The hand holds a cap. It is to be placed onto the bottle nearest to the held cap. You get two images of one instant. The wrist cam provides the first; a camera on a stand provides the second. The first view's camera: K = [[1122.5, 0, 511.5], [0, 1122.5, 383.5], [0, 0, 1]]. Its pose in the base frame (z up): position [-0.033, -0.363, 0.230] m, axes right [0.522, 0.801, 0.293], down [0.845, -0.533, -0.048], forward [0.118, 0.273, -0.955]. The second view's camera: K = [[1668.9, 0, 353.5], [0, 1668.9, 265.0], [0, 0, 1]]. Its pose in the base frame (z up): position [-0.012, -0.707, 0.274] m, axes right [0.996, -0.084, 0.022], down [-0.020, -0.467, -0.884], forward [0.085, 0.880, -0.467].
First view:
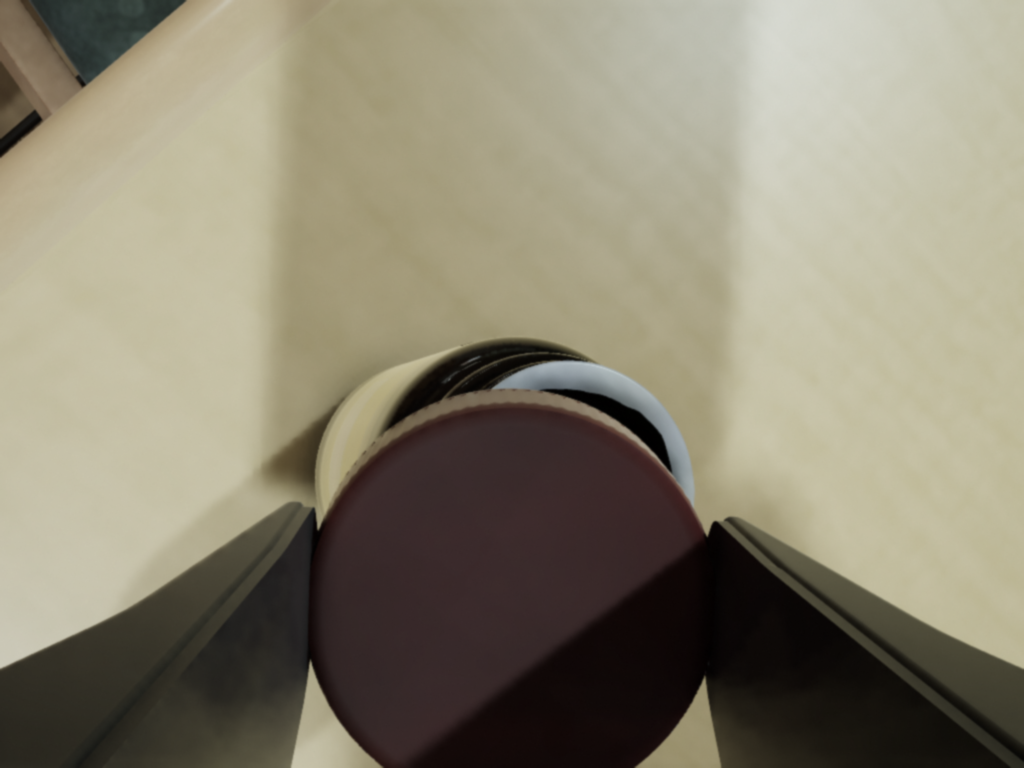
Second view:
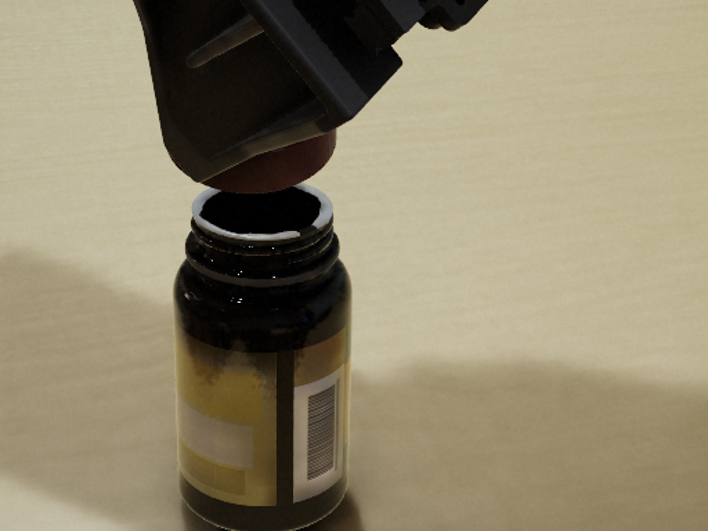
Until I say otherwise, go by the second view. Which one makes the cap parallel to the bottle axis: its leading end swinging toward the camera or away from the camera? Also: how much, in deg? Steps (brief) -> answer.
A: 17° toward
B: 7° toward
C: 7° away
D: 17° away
Leading end at [251, 136]
10 mm back along its center line: [250, 103]
If it were straight, that would be at [250, 97]
The difference has a component of 4.7 px toward the camera
At about 1.62 px/mm, that's 4.7 / 1.62 = 2.9 mm
Its tail end leans asin(2.9 / 10) = 17° that way, so its leading end points away from the camera
Answer: A

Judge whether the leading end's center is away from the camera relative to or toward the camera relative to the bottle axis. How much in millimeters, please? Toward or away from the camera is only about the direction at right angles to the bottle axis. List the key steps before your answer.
The second view: leading end at [251, 136], bottle at [262, 206]
The first view: leading end at [508, 580], bottle at [572, 495]
Let g be the gap along the axis, d the offset away from the second view's camera, and s the offset to the right in the second view
s ≈ -2.6 mm
In the second view it looks 16.5 mm out along the axis: 0.9 g + 0.44 d = 16.5
In the first view it looks 9.7 mm across the axis (down is positive): -0.63 d + 0.77 s = 9.7
Solving: g = 27.4 mm, d = -18.6 mm
Answer: 18.6 mm toward
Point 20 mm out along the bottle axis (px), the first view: [631, 503]
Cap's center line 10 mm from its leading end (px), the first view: [512, 607]
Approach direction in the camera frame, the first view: [-0.29, 0.05, 0.95]
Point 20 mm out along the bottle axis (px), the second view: [261, 133]
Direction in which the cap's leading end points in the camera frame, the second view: [-0.03, 0.71, 0.70]
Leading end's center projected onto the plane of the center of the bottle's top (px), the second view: [251, 239]
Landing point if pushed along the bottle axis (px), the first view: [446, 554]

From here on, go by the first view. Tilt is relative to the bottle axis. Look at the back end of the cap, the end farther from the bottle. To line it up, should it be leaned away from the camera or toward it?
Away

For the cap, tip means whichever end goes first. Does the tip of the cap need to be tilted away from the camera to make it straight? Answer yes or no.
no
